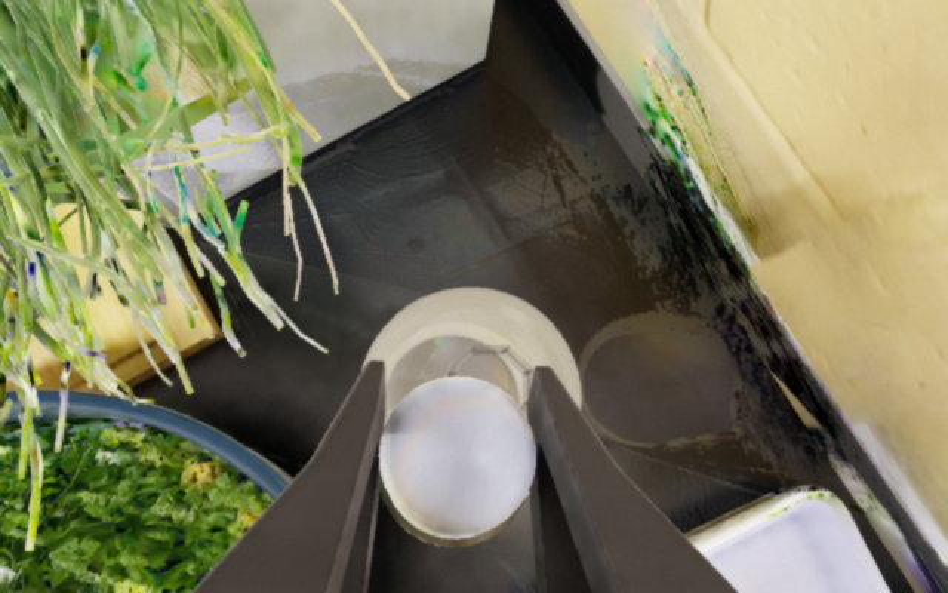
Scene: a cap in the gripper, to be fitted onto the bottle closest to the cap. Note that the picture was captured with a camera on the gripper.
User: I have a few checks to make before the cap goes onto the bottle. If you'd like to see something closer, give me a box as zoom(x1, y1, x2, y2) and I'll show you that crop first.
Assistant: zoom(250, 250, 590, 590)
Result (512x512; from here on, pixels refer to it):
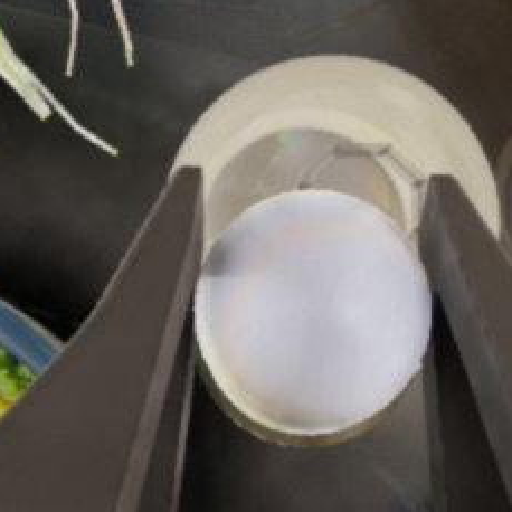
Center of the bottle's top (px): (366,206)
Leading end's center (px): (307,322)
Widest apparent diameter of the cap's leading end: 238 px
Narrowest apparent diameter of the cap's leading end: 231 px
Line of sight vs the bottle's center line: 6°
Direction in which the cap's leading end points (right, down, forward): [-0.07, 0.37, 0.92]
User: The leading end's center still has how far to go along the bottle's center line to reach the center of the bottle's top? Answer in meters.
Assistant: Unclear when looking along the axis: roughly 0.031 to 0.050 m. A side view would settle it.
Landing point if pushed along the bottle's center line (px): (297,305)
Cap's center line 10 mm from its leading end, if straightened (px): (311,328)
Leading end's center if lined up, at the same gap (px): (396,195)
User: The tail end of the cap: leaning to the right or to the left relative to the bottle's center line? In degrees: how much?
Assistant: 0°
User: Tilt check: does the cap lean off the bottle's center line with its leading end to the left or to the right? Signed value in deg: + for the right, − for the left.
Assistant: 0
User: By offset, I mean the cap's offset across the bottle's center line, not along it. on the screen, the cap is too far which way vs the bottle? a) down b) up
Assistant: a
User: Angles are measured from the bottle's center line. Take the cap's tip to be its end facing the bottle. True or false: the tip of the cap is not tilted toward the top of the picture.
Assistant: True
